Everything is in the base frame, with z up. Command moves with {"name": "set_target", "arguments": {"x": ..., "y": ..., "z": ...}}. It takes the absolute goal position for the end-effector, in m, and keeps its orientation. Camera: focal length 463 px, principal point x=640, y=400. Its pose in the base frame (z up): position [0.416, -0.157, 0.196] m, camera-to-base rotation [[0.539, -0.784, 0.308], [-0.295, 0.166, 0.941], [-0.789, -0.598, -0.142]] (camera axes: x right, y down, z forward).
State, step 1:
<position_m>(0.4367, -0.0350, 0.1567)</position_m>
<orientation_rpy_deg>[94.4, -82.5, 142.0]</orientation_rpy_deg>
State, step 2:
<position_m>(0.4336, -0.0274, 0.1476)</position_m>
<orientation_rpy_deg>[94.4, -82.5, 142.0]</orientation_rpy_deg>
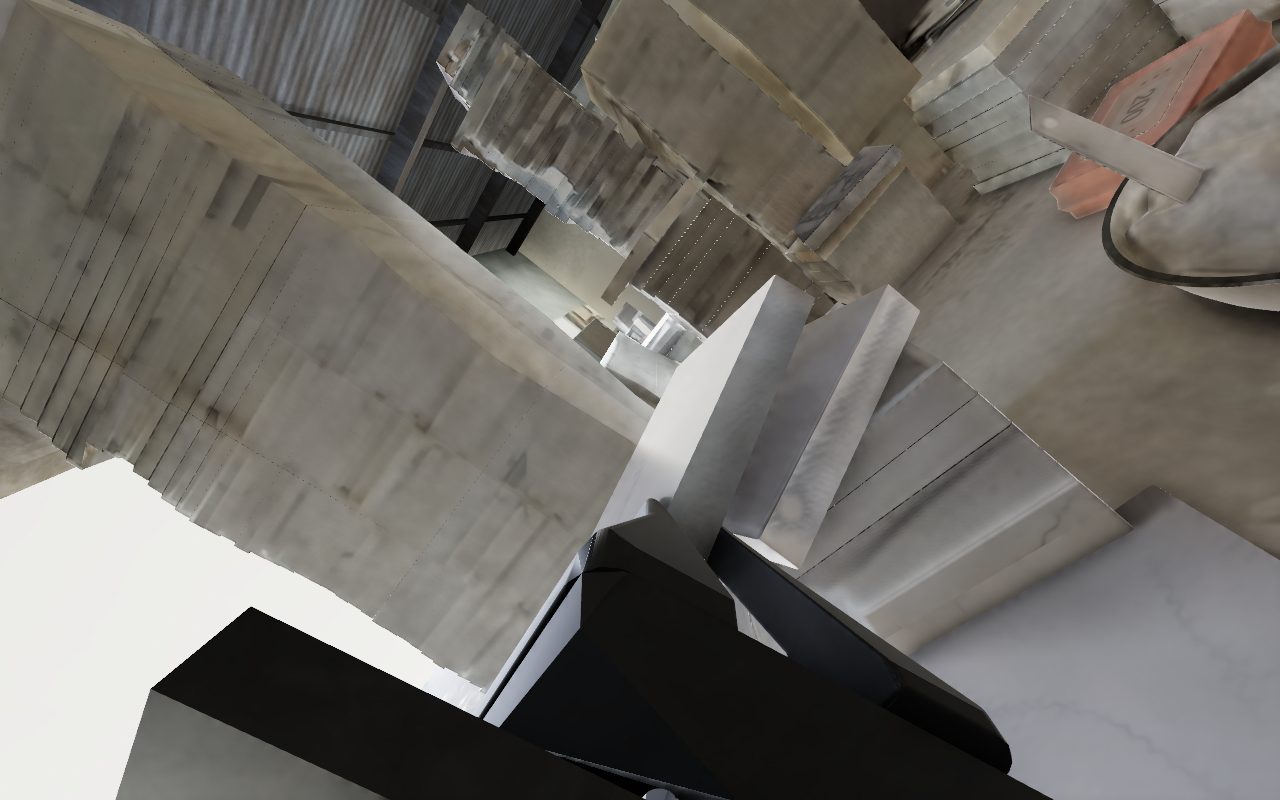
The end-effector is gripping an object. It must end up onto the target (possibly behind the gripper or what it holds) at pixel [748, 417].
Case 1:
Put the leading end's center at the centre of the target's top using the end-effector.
{"name": "set_target", "arguments": {"x": 0.4595, "y": -0.0257, "z": 0.1364}}
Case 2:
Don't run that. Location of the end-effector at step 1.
(0.4367, -0.0350, 0.1567)
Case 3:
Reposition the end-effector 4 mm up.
{"name": "set_target", "arguments": {"x": 0.4336, "y": -0.0274, "z": 0.1516}}
